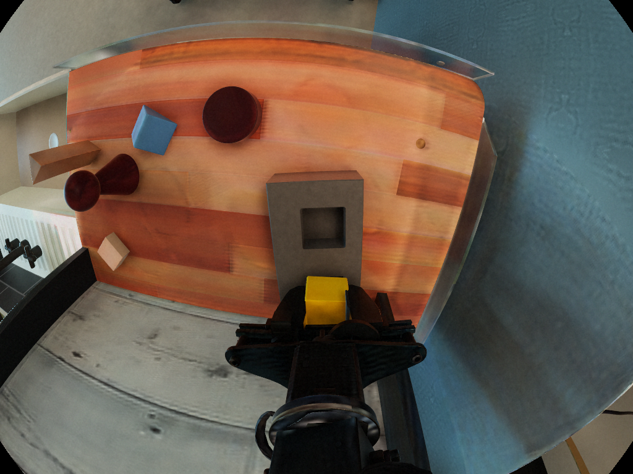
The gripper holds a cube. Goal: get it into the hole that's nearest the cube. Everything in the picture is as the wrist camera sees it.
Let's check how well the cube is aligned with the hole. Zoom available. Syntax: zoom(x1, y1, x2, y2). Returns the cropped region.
zoom(280, 230, 380, 330)
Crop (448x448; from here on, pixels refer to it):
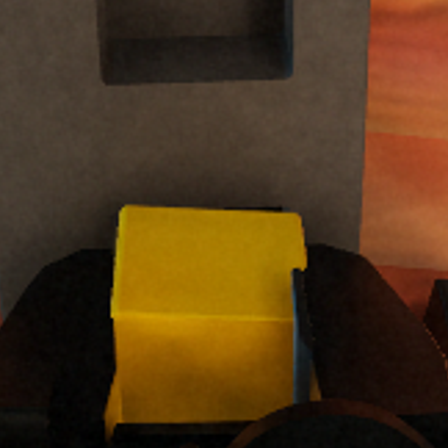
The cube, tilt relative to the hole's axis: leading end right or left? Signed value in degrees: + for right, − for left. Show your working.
Leading end at (205, 278)
20 mm back along its center line: (206, 358)
If it were straight, that would be at (207, 357)
The difference has a component of 1.2 px left
At about 6.75 px/mm, that's 1.2 / 6.75 = 0.2 mm
Its rear end leans asin(0.2 / 20) = 1° that way, so its leading end points right
So: +1
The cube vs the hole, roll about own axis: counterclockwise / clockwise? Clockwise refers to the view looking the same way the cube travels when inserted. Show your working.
Across its leading end, its midline runs from (118, 274) to (291, 281)
Matched to the hole, that would run from (118, 280) to (292, 275)
So it's rolled about 5° clockwise
So: Clockwise
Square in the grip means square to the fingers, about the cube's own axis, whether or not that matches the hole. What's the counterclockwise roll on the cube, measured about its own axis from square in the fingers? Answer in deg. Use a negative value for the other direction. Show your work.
Across its leading end, its midline runs from (118, 274) to (291, 281)
Square in the fingers, that would run from (118, 280) to (292, 275)
So it's rolled about 5° clockwise
So: -5
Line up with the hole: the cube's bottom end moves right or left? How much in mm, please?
Left, 0.3 mm
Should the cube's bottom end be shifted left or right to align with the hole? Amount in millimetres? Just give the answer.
Left, 0.3 mm
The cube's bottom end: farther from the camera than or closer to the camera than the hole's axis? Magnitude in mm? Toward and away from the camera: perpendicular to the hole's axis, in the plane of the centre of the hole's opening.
Closer, 4.4 mm
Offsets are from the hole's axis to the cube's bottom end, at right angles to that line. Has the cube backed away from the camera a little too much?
No
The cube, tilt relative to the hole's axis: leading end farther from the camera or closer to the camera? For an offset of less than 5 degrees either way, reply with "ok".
ok
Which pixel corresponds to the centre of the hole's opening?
(203, 281)
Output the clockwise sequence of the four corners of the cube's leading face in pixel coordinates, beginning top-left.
(120, 202), (301, 210), (282, 347), (116, 340)
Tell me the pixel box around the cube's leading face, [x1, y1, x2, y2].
[116, 202, 301, 347]
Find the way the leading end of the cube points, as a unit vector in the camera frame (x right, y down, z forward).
[0.02, -0.42, 0.91]
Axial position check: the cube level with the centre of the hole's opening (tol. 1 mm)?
No
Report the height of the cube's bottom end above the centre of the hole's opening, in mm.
5.0 mm
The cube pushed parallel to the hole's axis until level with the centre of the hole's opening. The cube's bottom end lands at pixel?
(204, 260)
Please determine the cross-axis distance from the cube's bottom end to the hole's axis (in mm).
4.4 mm
